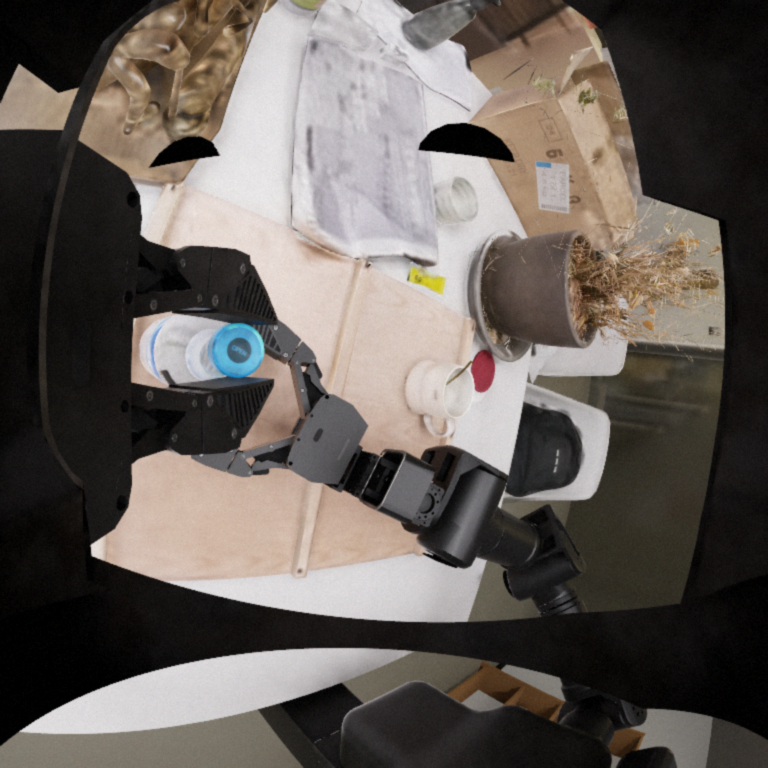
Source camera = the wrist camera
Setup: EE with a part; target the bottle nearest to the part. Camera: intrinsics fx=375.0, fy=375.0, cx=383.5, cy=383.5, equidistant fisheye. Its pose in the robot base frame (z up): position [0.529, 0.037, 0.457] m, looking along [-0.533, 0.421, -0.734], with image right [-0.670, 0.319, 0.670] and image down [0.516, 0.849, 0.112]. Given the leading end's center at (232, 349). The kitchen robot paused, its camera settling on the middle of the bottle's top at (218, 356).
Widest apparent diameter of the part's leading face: 53 px
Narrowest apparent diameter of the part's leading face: 50 px
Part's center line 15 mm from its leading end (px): (238, 350)
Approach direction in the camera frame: [-0.67, -0.11, 0.73]
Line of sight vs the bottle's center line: 17°
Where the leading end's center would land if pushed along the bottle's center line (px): (230, 349)
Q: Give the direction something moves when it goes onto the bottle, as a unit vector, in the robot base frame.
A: [0.00, 0.00, -1.00]
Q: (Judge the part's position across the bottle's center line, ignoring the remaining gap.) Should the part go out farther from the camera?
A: No
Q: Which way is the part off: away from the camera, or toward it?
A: away
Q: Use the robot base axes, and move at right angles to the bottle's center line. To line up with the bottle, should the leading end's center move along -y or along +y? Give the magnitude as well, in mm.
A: -y, 0.1 mm
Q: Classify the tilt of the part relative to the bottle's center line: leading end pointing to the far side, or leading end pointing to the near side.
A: Far side
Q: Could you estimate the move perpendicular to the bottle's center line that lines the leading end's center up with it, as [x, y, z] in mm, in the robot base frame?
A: [9.1, -0.1, 0.0]
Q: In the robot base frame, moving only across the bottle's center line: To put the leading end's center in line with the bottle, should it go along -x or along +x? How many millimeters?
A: +x, 9.1 mm
